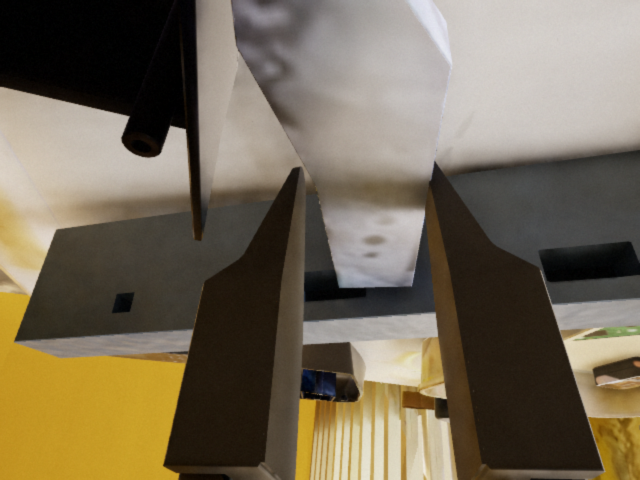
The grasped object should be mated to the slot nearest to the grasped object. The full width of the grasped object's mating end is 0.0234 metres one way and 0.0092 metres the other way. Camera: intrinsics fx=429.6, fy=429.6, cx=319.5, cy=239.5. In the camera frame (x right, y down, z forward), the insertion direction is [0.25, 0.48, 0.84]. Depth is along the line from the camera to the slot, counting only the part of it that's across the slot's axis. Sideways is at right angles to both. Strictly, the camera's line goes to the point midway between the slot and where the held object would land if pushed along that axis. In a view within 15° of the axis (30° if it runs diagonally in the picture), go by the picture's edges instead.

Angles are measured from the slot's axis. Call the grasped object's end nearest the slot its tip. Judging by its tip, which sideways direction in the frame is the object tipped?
Left
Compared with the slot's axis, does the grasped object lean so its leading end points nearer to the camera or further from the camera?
Further
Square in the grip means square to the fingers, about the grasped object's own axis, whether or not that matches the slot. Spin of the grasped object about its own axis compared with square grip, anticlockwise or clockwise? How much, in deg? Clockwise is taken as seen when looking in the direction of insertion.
Clockwise, 1 deg
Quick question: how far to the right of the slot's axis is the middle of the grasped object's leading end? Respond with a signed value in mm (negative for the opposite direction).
+15.0
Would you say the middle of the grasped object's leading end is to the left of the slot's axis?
No
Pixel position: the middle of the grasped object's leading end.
(374, 274)
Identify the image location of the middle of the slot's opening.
(327, 284)
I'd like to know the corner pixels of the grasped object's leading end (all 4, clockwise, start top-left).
(338, 262), (410, 260), (412, 287), (338, 288)
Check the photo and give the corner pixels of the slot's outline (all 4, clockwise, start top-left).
(292, 273), (364, 266), (366, 297), (291, 303)
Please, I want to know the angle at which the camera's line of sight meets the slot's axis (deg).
27 deg
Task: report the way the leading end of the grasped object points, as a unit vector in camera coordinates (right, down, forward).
[0.15, 0.44, 0.89]
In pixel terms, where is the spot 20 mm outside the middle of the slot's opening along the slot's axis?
(312, 257)
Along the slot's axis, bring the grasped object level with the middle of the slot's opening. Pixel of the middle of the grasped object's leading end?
(375, 277)
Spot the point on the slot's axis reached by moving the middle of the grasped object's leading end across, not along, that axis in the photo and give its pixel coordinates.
(326, 282)
